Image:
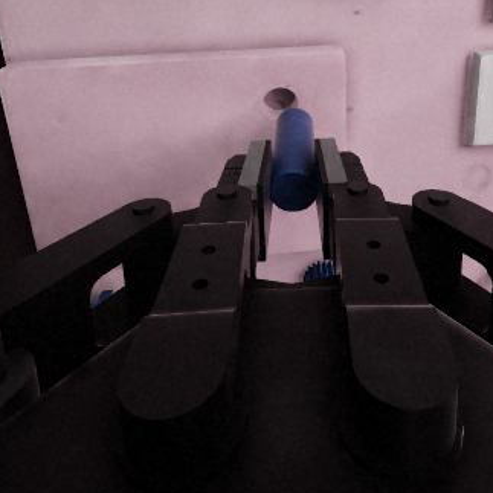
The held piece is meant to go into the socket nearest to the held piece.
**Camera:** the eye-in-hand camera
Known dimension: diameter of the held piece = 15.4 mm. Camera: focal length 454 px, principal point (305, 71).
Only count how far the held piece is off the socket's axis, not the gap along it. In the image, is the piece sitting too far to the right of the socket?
Yes

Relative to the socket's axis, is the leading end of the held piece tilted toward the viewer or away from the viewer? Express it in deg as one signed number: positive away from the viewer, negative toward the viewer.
-0.9

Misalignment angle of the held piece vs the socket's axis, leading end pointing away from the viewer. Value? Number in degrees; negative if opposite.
-0.9

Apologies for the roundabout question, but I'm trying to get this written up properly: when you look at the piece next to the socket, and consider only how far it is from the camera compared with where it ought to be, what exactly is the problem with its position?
It's too far from the camera

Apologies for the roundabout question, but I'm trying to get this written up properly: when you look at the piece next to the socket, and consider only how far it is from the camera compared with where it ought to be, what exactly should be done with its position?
Move it closer to the camera

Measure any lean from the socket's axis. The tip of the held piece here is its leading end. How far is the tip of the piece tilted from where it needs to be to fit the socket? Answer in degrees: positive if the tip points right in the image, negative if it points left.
+5.4°

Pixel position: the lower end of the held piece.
(294, 124)

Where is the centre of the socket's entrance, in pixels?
(280, 104)

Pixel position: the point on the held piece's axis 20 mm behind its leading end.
(294, 147)

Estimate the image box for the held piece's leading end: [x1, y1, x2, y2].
[276, 107, 313, 141]

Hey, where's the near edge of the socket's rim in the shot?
(277, 88)

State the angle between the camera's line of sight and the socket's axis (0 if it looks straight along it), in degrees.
20.9

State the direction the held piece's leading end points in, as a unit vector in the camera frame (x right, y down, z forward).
[-0.01, -0.31, 0.95]

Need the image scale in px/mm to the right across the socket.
2.2

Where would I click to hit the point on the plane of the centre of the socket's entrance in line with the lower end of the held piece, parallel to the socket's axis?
(290, 105)

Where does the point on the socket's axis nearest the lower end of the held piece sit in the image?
(283, 124)

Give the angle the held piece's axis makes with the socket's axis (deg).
5.5

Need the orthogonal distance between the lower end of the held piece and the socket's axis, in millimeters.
4.7
